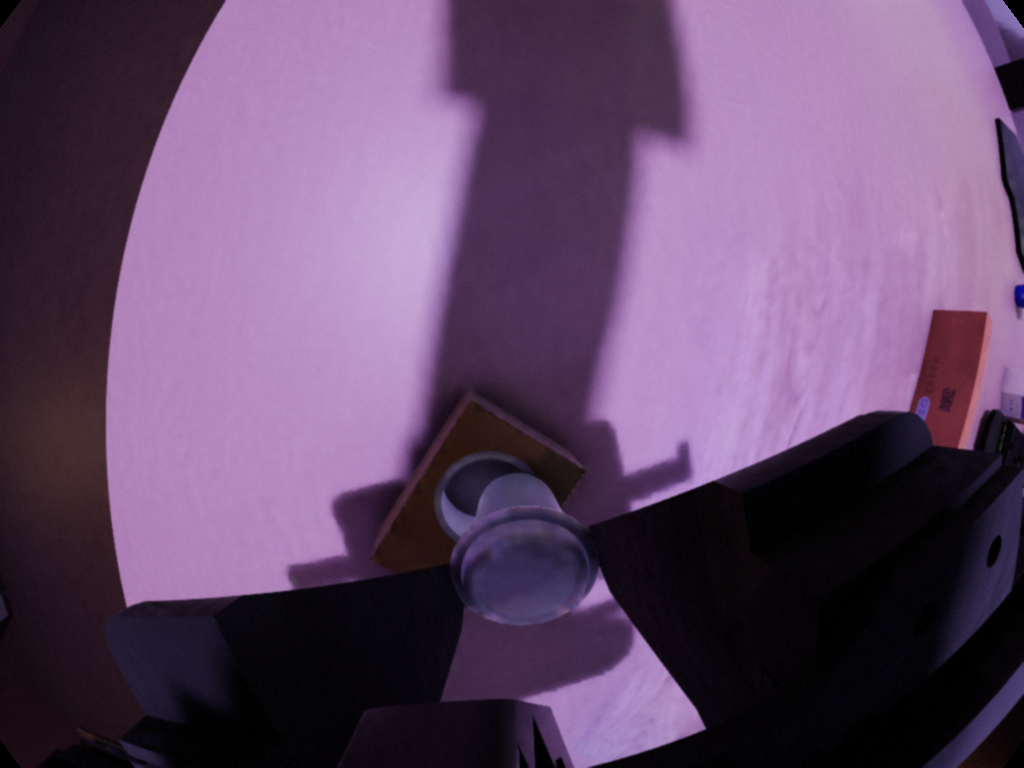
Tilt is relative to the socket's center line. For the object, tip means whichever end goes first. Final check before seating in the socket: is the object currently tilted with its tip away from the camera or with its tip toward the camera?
It is tilted with its tip 3° toward the camera.
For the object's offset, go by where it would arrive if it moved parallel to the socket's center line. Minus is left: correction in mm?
-8.7 mm
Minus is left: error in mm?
8.7 mm
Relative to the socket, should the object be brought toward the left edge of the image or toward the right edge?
It should be brought toward the left edge.
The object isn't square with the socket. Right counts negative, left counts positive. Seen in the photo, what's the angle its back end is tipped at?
6°
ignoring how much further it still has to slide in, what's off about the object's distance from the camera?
it's too far
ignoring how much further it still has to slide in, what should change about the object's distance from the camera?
make it closer
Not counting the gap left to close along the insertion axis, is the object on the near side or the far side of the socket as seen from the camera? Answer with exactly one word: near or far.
far
